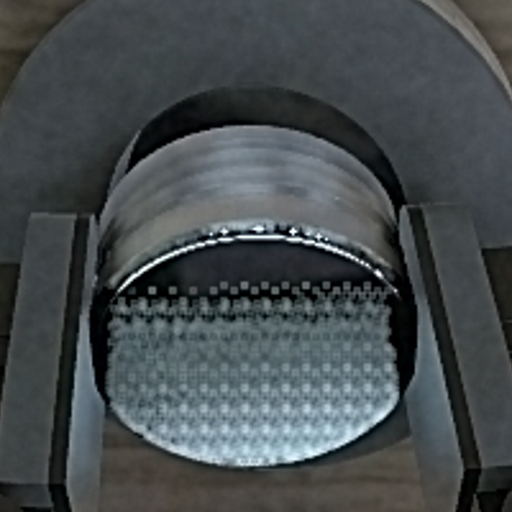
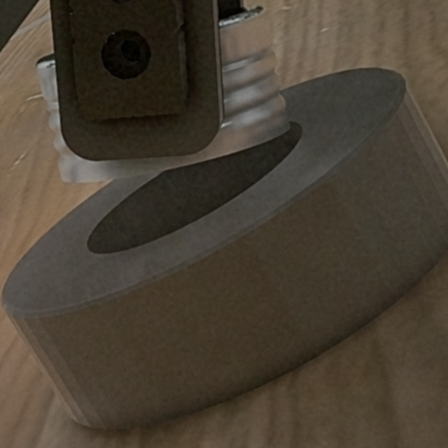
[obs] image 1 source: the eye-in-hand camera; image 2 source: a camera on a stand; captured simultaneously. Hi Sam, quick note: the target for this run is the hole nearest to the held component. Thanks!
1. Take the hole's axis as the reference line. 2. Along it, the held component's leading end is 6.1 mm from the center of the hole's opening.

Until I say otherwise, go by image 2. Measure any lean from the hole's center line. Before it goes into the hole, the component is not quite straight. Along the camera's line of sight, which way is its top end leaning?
Away from the camera
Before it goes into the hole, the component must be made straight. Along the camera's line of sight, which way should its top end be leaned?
Toward the camera
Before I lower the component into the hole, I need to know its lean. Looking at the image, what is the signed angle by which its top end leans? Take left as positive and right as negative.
-17°
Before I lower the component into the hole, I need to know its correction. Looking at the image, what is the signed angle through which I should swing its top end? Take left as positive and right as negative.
17°
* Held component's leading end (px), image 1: [248, 252]
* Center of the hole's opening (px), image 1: [255, 231]
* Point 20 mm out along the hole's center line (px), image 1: [234, 298]
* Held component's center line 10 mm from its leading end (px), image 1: [251, 307]
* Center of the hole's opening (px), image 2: [192, 186]
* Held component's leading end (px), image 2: [174, 152]
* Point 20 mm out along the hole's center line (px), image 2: [128, 74]
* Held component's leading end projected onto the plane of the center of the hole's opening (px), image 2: [193, 186]
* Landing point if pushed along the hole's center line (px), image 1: [254, 233]
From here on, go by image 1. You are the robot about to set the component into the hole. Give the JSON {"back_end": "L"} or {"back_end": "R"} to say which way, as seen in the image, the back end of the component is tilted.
{"back_end": "R"}
